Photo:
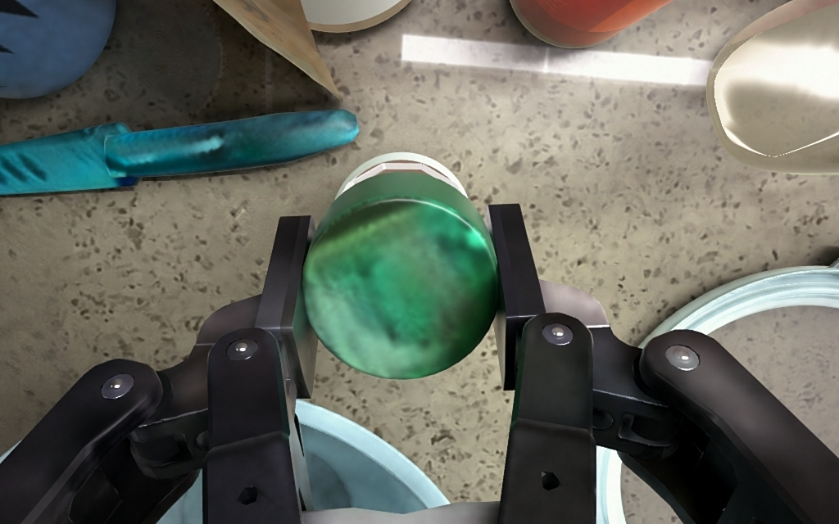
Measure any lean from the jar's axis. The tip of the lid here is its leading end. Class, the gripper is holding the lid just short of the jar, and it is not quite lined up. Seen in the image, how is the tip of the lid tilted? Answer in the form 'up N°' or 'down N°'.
up 14°
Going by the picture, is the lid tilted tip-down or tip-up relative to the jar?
tip-up
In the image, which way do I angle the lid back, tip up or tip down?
Tip down
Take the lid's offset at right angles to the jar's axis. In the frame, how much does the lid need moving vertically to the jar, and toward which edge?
4.7 mm, toward the top edge
